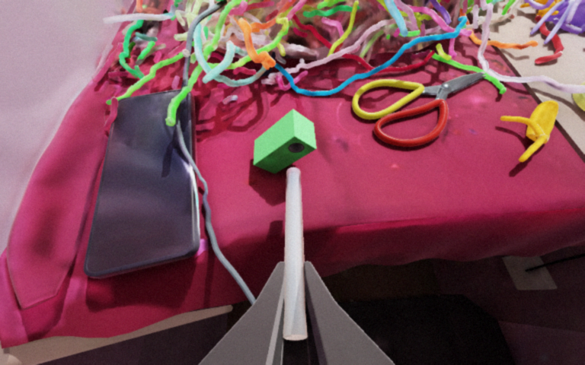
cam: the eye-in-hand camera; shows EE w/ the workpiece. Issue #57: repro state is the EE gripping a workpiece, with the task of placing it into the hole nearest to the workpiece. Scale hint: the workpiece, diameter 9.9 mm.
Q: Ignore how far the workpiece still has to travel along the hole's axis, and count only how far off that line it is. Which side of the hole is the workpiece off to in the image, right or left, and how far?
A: Left, 3.1 mm

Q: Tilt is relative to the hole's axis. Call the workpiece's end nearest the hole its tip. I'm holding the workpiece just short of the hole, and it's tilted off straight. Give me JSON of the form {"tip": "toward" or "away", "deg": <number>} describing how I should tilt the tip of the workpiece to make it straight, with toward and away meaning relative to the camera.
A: {"tip": "toward", "deg": 17.0}

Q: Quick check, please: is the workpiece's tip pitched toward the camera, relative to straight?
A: No

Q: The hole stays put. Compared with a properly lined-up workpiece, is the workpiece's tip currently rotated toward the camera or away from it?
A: The tip is rotated 17.0° away from the camera.
